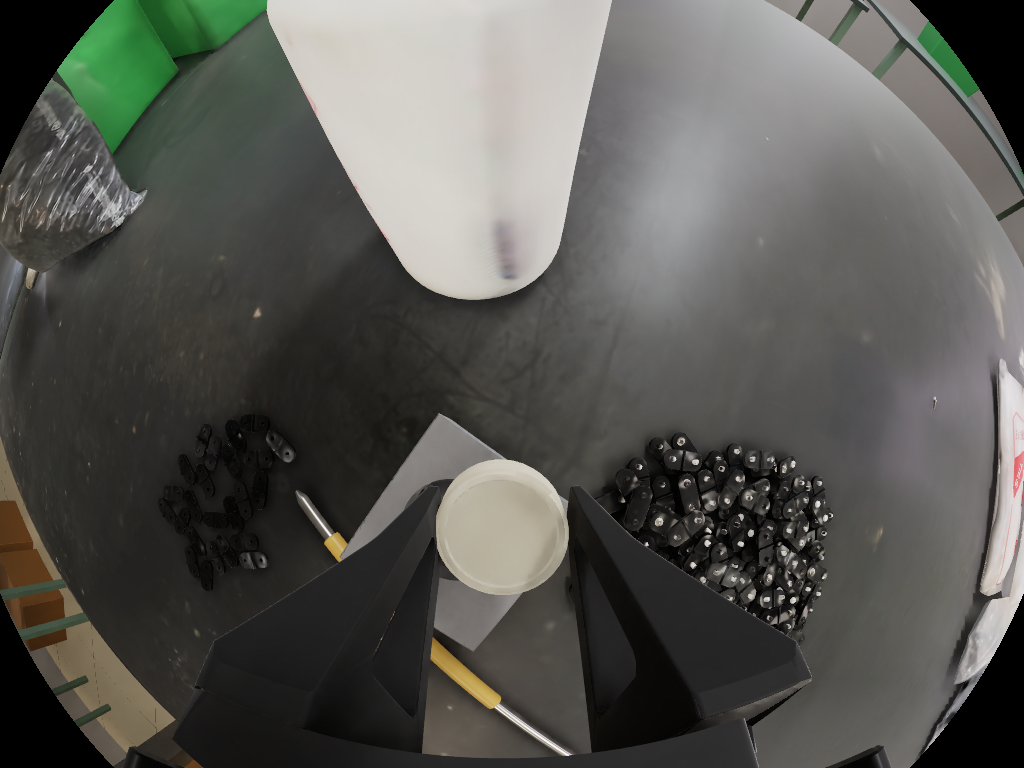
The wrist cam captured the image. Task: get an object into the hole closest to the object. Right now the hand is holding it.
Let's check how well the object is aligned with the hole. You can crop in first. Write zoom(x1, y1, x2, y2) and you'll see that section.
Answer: zoom(300, 360, 600, 660)
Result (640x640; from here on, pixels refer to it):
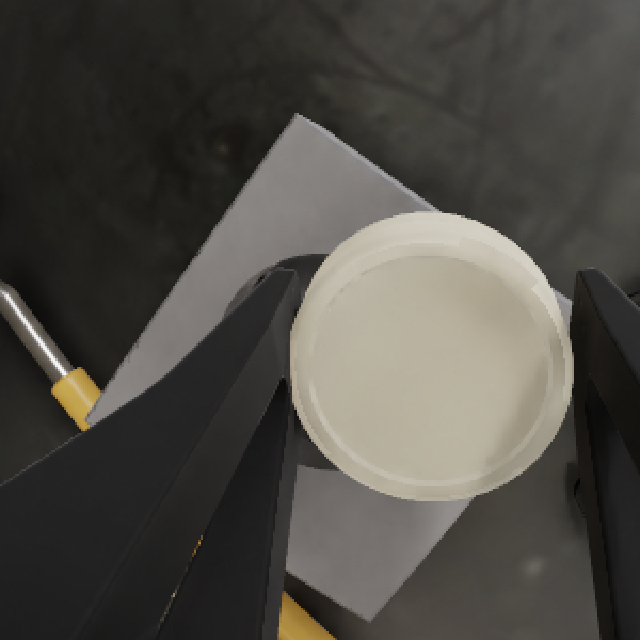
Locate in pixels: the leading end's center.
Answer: [431, 336]
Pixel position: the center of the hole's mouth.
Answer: [327, 365]
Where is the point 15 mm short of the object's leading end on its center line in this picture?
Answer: [430, 357]
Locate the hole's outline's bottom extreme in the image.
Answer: [329, 472]
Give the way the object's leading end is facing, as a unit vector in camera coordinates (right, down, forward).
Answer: [-0.01, 0.15, 0.99]
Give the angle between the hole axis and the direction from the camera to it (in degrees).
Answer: 15.0
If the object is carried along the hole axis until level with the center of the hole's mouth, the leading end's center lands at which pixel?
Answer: [433, 310]
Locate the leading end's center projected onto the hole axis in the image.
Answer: [304, 400]
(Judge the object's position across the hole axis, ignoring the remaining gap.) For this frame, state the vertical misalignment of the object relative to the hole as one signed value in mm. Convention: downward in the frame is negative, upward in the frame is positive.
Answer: +11.1 mm
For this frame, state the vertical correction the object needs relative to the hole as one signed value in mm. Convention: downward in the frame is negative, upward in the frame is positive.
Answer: -11.1 mm
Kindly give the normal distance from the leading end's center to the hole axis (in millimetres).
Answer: 23.1
